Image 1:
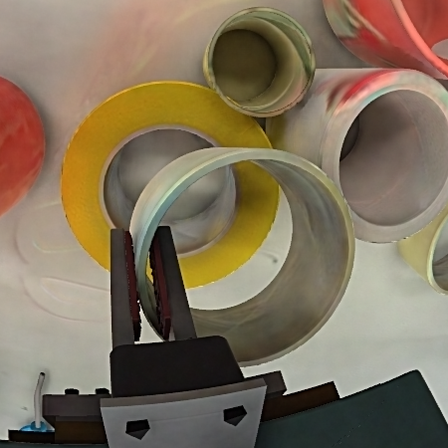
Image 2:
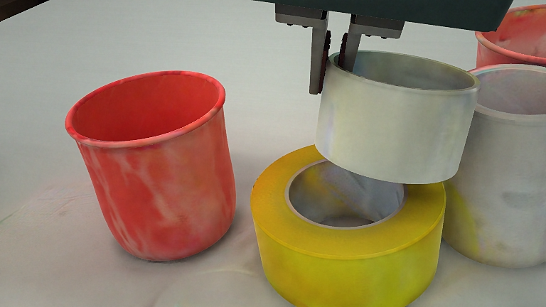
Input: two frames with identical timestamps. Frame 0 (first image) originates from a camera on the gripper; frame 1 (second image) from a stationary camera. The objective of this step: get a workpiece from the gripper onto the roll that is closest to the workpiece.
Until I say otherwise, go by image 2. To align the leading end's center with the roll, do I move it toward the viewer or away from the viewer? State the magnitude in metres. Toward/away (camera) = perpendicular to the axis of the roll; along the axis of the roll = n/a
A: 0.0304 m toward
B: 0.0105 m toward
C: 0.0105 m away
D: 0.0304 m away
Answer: C

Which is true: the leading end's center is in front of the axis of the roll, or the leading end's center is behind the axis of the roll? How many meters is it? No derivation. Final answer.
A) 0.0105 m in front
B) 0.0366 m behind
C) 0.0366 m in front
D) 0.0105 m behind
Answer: A

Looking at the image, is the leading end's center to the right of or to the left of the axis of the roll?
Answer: right

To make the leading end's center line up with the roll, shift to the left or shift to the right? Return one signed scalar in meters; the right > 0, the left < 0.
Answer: -0.0264

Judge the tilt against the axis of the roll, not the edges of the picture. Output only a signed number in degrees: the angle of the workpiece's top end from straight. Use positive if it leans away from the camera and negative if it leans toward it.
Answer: 10

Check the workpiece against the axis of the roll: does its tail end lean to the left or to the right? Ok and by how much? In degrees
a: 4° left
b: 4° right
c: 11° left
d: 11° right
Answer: d

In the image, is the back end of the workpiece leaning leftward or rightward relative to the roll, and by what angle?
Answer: Rightward, 11°
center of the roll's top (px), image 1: (169, 195)
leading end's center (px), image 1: (219, 236)
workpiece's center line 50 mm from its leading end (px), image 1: (253, 265)
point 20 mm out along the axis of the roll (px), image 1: (167, 206)
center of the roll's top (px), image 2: (345, 189)
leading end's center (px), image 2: (384, 151)
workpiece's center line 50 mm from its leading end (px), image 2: (401, 75)
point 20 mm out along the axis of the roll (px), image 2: (344, 165)
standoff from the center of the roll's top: 0.0383 m
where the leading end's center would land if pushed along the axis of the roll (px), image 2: (384, 198)
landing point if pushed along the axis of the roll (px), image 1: (213, 210)
